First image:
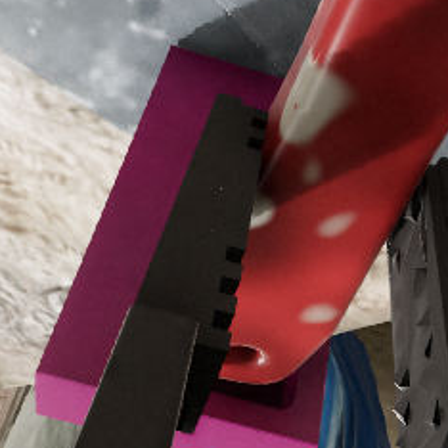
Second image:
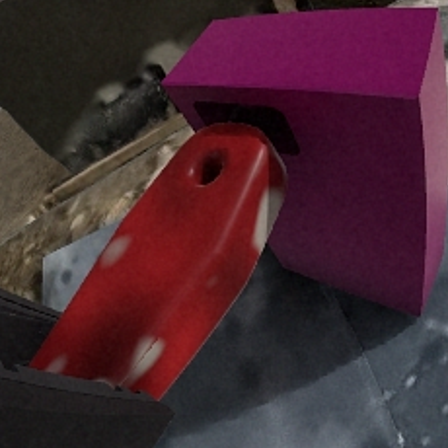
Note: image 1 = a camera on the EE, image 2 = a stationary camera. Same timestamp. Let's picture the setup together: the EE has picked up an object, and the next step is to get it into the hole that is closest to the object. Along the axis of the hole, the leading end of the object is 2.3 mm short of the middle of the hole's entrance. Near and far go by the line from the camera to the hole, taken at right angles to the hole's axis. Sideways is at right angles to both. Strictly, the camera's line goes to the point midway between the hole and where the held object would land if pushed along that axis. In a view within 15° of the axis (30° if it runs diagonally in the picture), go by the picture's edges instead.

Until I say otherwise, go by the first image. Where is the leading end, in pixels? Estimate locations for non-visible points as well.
(232, 351)
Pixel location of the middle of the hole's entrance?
(241, 362)
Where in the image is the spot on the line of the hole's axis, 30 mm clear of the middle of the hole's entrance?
(278, 296)
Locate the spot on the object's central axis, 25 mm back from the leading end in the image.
(264, 290)
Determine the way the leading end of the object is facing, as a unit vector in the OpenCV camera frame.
[-0.28, 0.69, 0.67]
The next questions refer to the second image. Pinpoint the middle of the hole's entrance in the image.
(244, 127)
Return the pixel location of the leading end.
(250, 139)
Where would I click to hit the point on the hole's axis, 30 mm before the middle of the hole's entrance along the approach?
(163, 247)
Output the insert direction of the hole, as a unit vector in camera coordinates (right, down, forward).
[0.57, -0.76, 0.32]
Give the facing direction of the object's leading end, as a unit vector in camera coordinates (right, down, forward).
[0.56, -0.78, 0.27]
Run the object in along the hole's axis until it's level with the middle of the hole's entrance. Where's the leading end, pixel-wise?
(255, 130)
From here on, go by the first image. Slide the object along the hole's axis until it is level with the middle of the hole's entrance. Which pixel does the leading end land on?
(230, 355)
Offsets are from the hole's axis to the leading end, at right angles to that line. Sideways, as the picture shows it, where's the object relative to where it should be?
Too far left
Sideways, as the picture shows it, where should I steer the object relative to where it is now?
Further right
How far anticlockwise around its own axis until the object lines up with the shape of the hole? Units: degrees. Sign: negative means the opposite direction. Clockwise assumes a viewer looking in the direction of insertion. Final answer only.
-3
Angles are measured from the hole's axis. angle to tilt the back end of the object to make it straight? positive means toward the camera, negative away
+3°
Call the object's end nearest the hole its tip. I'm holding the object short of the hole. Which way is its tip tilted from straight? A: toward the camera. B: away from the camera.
A
